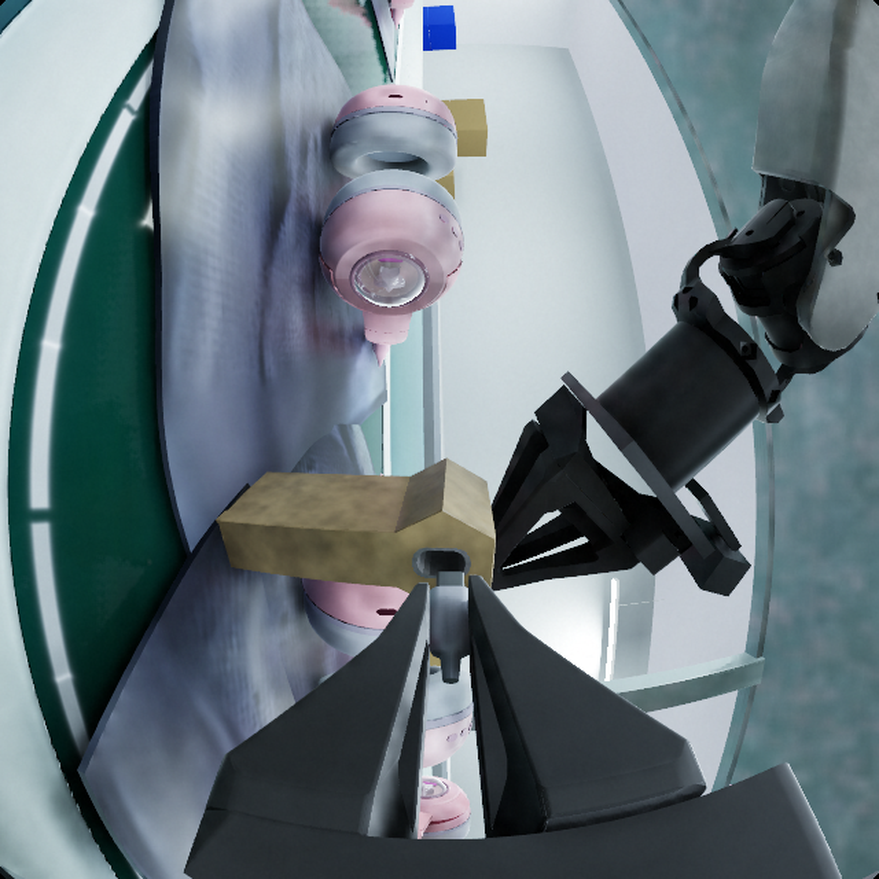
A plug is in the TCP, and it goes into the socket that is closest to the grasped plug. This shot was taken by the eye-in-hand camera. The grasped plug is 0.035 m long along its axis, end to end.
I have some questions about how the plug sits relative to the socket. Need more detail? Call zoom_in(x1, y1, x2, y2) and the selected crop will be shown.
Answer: zoom_in(370, 510, 570, 710)
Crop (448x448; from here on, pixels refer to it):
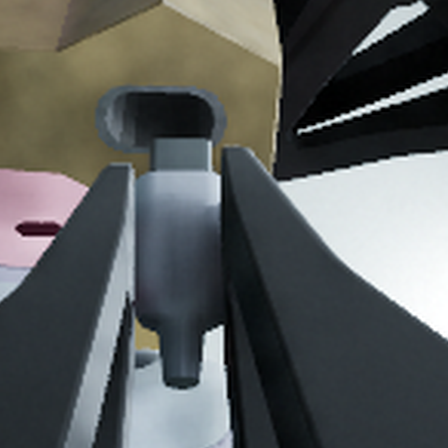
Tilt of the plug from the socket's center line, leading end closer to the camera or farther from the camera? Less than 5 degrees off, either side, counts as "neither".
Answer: Closer
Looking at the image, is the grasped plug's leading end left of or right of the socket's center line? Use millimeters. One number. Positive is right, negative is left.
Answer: 2.8
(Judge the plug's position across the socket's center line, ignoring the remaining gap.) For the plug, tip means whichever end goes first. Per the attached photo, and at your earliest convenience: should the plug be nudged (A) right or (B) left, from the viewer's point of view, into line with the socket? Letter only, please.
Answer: B
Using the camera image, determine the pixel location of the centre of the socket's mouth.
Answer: (160, 120)
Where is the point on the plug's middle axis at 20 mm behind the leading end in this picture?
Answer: (181, 274)
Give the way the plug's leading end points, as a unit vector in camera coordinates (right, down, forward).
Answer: [0.01, -0.57, 0.82]
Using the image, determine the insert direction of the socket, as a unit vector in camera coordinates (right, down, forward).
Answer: [0.04, -0.29, 0.96]
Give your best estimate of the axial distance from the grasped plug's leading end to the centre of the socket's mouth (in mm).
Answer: 5.7
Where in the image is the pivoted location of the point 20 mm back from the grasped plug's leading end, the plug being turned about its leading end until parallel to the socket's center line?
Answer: (176, 241)
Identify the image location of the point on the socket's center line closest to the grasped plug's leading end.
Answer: (158, 144)
